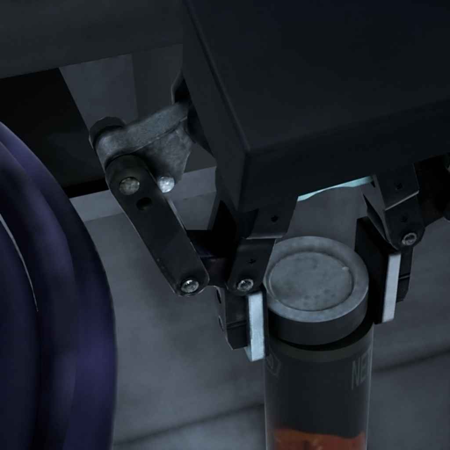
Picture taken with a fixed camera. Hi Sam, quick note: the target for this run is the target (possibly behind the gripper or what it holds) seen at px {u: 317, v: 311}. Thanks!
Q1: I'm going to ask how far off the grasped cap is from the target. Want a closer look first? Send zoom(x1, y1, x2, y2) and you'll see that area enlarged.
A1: zoom(200, 190, 450, 440)
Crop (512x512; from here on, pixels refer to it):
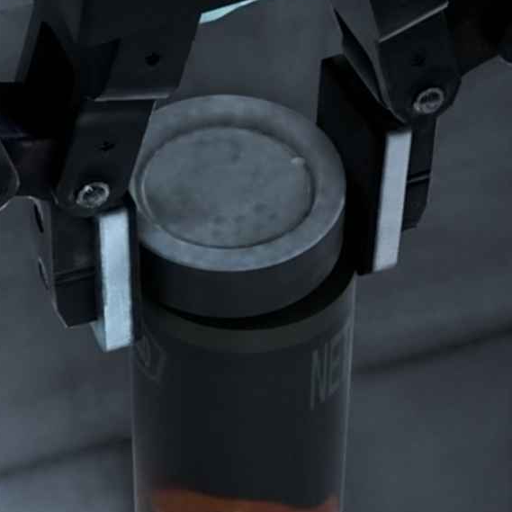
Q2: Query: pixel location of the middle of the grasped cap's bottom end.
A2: (225, 227)
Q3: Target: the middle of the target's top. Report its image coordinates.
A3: (240, 250)
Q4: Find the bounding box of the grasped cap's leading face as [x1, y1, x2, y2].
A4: [108, 144, 342, 317]
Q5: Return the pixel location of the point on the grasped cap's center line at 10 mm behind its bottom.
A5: (225, 188)
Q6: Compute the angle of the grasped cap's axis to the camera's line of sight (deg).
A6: 42 deg
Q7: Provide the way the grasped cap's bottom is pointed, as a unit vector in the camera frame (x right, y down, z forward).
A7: [0.05, 0.72, 0.69]
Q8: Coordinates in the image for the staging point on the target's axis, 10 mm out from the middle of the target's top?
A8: (241, 206)
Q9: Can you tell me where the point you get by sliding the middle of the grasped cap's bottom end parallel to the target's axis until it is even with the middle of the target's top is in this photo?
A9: (224, 252)
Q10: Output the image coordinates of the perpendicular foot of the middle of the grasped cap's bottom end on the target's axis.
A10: (241, 225)
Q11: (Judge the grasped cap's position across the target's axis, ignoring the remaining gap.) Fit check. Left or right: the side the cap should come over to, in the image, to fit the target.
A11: Right
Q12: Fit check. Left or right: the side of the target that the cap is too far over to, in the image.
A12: Left
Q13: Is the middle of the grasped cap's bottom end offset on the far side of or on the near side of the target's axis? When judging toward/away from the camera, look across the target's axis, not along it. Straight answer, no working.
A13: Near side
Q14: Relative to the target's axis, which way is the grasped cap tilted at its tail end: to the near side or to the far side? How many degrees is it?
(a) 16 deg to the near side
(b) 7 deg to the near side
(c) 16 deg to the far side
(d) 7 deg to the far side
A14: b
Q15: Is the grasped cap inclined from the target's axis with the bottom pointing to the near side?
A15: No
